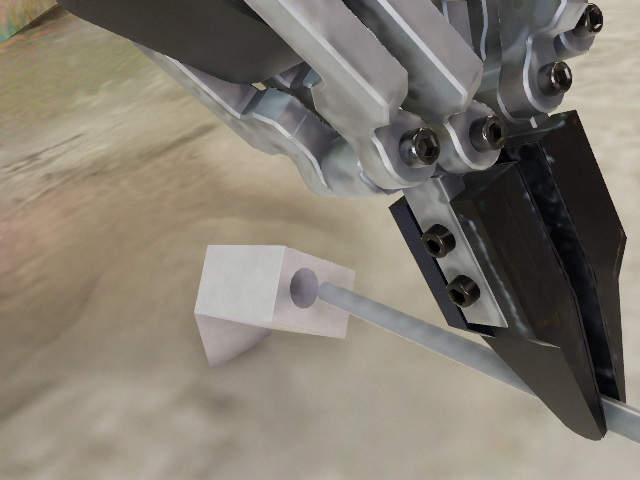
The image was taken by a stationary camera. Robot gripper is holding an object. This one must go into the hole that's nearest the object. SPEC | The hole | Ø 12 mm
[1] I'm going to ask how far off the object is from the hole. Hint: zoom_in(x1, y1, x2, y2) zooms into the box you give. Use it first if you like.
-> zoom_in(250, 200, 410, 360)
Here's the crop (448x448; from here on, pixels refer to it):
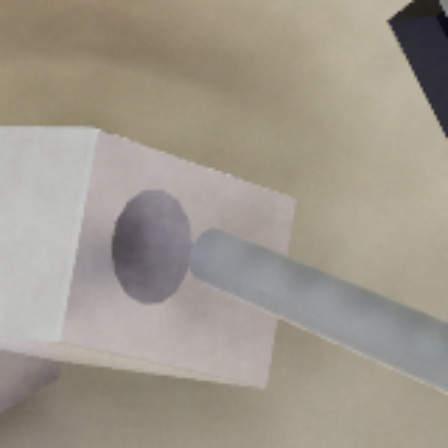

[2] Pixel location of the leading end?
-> (203, 252)

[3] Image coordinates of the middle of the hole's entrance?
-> (152, 246)

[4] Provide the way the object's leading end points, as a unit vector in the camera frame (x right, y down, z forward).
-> [-0.64, -0.22, 0.74]

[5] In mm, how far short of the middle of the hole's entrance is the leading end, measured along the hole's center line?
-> 2.3 mm

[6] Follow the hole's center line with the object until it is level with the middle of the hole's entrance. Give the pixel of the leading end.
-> (186, 251)

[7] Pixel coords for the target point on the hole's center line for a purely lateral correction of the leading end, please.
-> (169, 247)

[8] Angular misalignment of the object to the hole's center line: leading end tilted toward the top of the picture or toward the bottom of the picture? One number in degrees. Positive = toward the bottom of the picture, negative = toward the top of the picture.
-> -13

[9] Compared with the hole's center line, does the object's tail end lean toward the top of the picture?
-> no

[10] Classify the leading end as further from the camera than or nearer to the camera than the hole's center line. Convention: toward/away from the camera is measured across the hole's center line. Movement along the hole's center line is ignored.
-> further

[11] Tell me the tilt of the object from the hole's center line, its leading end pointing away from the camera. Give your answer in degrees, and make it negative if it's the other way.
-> 6

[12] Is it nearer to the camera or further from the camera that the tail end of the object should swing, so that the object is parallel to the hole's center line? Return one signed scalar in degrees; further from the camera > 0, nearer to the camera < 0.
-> 6

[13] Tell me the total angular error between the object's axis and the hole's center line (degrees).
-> 15
